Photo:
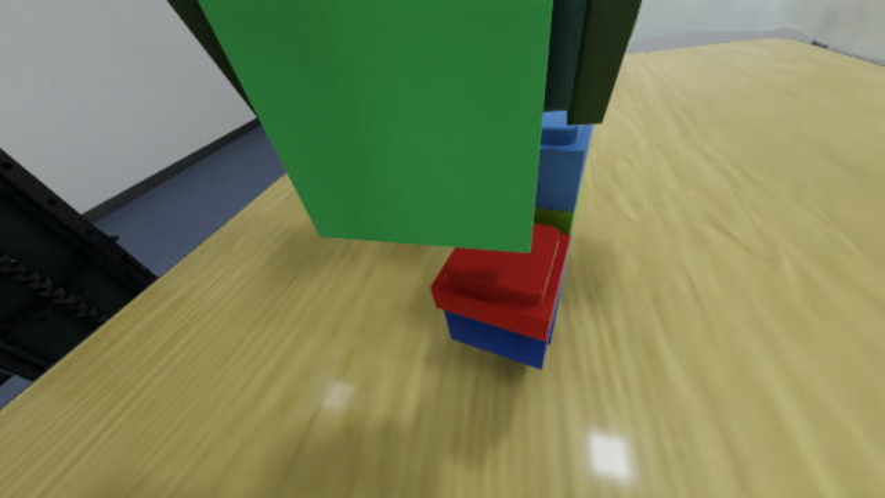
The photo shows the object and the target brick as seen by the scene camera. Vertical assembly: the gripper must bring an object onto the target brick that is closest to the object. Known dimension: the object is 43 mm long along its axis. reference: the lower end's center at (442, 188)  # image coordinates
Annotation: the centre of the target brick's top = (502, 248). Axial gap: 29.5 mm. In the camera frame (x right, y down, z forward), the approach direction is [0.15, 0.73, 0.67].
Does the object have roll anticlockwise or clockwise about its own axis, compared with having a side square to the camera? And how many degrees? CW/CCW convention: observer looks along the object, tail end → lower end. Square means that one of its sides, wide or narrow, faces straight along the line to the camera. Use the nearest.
Clockwise, 19 deg

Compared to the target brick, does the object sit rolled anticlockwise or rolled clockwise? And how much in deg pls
Anticlockwise, 11 deg

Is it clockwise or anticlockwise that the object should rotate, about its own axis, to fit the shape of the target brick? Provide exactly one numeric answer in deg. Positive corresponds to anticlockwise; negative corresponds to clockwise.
-11

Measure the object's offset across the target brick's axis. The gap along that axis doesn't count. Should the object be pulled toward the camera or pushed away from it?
pushed

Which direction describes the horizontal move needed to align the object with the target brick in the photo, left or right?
Right

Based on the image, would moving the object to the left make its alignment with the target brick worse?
Yes

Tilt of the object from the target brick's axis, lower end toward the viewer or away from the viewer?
Toward

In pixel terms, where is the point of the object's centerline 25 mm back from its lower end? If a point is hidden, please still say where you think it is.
(416, 12)

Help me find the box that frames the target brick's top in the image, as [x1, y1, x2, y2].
[438, 213, 562, 298]

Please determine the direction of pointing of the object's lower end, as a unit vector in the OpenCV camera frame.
[0.13, 0.75, 0.65]

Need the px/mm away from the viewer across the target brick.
2.5

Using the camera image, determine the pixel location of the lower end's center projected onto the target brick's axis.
(501, 146)
